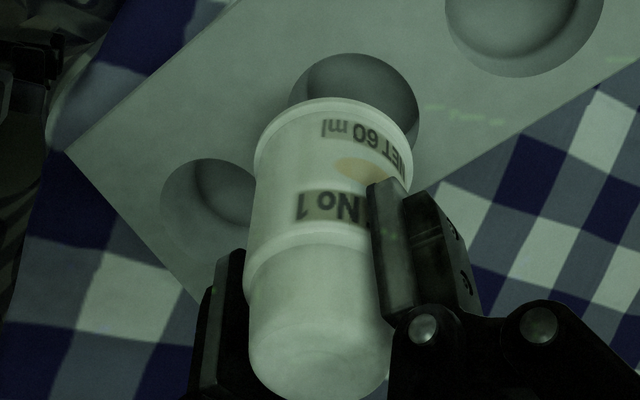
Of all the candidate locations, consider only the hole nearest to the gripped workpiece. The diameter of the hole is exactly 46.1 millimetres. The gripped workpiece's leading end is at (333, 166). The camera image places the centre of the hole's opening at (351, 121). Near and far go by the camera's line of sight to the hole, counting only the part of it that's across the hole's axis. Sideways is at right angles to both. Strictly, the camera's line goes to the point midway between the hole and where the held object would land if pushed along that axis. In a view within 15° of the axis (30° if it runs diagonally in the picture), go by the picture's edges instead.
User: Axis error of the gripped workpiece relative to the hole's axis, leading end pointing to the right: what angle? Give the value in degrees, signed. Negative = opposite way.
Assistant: -12
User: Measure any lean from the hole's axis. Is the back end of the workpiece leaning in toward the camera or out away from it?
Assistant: away
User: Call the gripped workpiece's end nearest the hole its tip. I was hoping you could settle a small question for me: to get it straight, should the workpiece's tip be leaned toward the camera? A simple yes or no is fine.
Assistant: No
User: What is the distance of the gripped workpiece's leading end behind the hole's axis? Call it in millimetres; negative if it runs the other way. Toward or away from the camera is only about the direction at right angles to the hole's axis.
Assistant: 2.5
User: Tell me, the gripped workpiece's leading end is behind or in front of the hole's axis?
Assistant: Behind
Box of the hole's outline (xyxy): [286, 53, 419, 183]
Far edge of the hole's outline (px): (324, 176)
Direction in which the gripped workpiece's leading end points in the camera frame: [0.06, -0.61, 0.79]
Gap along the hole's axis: 37.8 mm
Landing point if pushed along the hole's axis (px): (351, 128)
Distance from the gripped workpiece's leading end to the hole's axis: 2.7 mm
